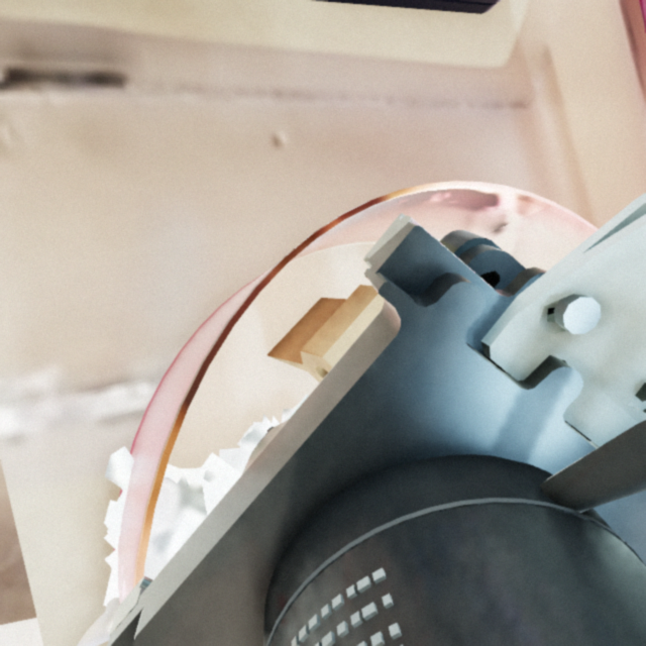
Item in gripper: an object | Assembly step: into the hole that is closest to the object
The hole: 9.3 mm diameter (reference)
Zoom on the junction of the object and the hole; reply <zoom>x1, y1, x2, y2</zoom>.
<zoom>290, 330, 400, 440</zoom>
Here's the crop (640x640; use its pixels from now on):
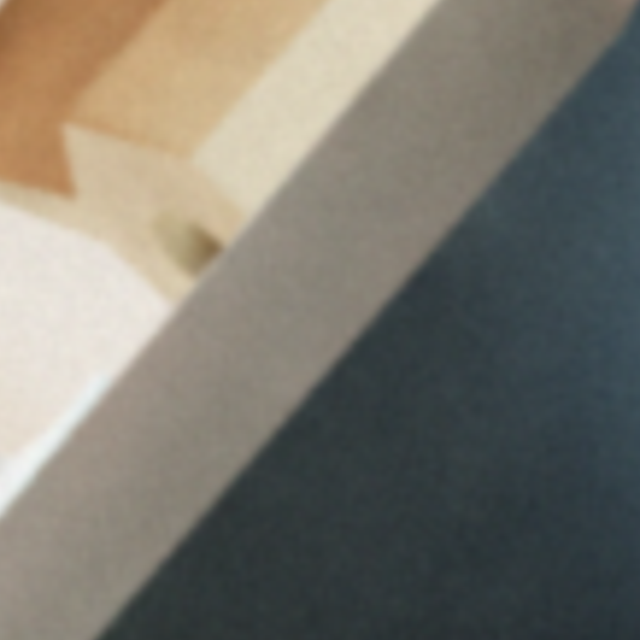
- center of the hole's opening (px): (203, 259)
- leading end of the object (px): (107, 379)
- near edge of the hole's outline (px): (219, 241)
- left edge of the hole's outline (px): (151, 214)
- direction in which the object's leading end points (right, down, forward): [0.47, -0.77, 0.43]
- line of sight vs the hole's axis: 70°
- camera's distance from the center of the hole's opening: 20.3 cm

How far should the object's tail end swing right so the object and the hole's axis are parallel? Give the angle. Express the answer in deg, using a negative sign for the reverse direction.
-10
